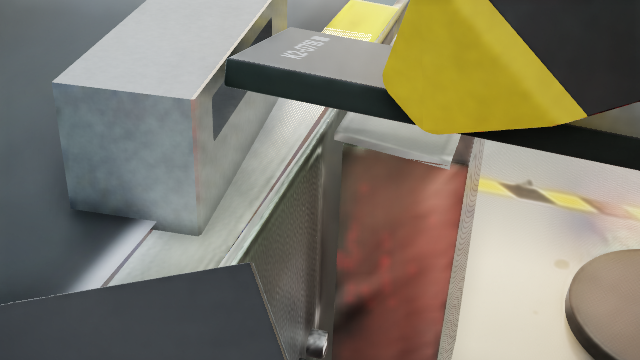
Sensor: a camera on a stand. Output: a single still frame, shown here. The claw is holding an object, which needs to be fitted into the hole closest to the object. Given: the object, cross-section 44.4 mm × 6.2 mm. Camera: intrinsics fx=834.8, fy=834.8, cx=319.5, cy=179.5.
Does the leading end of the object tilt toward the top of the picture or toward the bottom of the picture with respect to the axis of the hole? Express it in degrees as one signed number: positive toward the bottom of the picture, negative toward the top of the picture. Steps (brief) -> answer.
Leading end at (259, 53)
50 mm back along its center line: (475, 95)
If it were straight, that would be at (478, 78)
The difference has a component of 17.2 px toward the bottom of the picture
At about 4.6 px/mm, that's 17.2 / 4.6 = 3.7 mm
Its tail end leans asin(3.7 / 50) = 4° that way, so its leading end points toward the top of the picture
Final answer: -4
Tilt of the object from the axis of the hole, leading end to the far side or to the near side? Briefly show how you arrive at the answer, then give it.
If it were straight, the object would be seen about 76° from end-on
It's seen about 73° from end-on
Its tail end leans 76 - 73 = 3° to the near side, so its leading end points to the far side
Final answer: far side
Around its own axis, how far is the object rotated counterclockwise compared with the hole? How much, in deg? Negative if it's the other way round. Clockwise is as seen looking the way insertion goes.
-12
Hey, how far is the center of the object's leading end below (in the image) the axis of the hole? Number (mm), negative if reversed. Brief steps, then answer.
Leading end at (259, 53), hole at (245, 73)
Gap along the axis ≈ 3.1 mm
Pushed straight in, it lands at (246, 52)
Its miss has a component of 21.5 px toward the top of the picture
Scale that way ≈ 4.35 px/mm
Offset = 21.5 / 4.35 = 4.9 mm
Final answer: -4.9
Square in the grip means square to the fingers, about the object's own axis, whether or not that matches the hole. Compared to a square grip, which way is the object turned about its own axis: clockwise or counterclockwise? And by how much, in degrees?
counterclockwise, 1°
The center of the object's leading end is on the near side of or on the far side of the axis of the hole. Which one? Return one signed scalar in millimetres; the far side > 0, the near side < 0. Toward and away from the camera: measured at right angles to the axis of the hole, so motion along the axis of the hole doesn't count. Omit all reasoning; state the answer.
-1.3
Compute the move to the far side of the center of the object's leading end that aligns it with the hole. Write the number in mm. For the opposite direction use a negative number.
1.3
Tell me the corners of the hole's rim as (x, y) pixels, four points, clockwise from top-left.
(271, 15), (271, 54), (213, 142), (211, 97)
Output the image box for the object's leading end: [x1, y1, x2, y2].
[222, 26, 289, 86]
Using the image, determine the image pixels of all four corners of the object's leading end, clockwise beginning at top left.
(225, 57), (289, 26), (286, 50), (222, 86)
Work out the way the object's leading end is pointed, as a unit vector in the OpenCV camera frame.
[-0.96, -0.21, 0.20]
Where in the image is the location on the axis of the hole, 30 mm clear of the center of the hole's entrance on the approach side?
(372, 88)
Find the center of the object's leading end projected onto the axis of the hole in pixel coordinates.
(258, 75)
